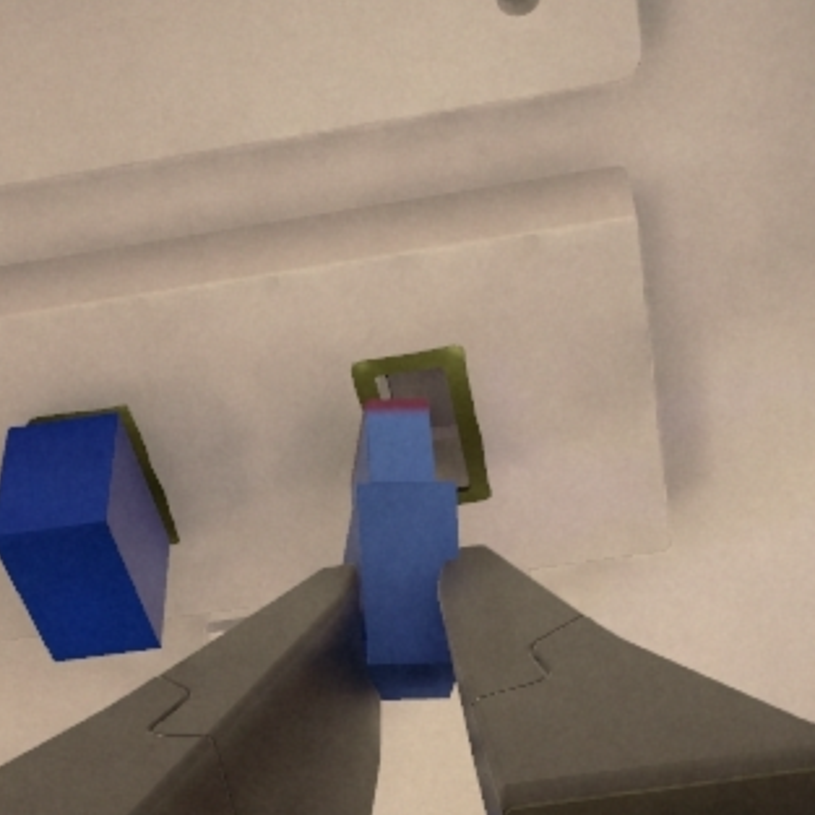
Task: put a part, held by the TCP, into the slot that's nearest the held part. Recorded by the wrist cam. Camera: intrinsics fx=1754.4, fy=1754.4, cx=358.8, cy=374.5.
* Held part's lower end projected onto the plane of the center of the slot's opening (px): [385, 409]
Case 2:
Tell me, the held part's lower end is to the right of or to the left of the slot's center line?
Left
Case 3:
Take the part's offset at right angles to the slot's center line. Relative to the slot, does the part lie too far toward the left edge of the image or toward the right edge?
It lies too far toward the left edge.
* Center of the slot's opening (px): [424, 435]
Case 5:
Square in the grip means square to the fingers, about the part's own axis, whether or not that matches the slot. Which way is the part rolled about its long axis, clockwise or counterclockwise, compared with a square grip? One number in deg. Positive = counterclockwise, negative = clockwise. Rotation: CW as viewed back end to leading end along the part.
-16
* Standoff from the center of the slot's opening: 0.50 cm
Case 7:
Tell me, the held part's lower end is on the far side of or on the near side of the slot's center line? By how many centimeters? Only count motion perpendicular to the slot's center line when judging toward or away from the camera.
0.43 cm to the near side
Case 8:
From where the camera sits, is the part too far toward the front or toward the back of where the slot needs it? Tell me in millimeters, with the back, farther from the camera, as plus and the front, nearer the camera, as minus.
-4.3 mm
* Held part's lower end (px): [387, 442]
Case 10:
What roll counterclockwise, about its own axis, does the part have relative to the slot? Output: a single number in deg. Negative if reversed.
-15
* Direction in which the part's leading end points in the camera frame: [-0.07, -0.86, 0.51]
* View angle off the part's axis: 62 degrees
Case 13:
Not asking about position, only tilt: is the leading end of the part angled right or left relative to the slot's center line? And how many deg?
2 degrees left
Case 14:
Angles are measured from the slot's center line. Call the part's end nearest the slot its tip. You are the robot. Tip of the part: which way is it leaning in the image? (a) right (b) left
b
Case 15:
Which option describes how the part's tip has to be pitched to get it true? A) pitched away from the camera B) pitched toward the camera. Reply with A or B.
A
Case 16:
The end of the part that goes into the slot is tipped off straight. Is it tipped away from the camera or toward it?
toward
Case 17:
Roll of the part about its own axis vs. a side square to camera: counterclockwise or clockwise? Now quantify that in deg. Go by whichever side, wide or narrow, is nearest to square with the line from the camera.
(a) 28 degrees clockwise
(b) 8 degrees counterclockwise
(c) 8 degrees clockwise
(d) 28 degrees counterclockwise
c
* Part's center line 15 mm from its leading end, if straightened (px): [391, 553]
